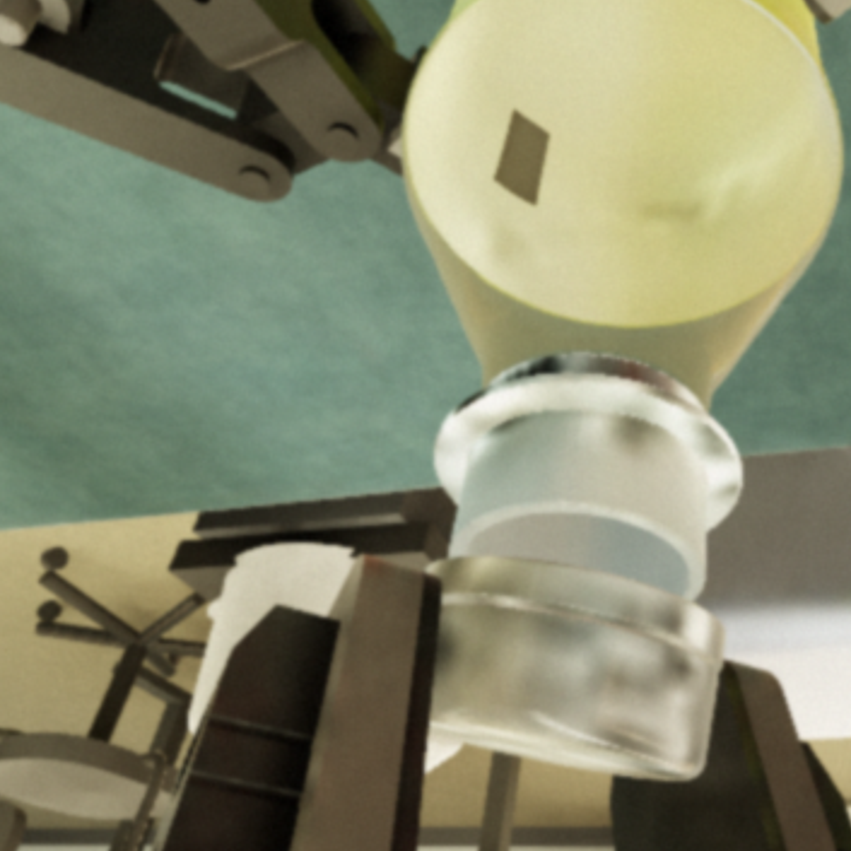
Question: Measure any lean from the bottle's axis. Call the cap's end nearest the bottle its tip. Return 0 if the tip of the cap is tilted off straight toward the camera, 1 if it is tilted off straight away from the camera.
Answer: 0

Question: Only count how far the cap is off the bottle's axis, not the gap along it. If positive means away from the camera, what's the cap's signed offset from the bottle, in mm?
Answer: -2 mm

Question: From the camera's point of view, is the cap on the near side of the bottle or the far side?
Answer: The near side.

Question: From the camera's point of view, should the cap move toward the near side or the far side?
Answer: Toward the far side.

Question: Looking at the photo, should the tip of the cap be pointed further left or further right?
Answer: It should be pointed further left.
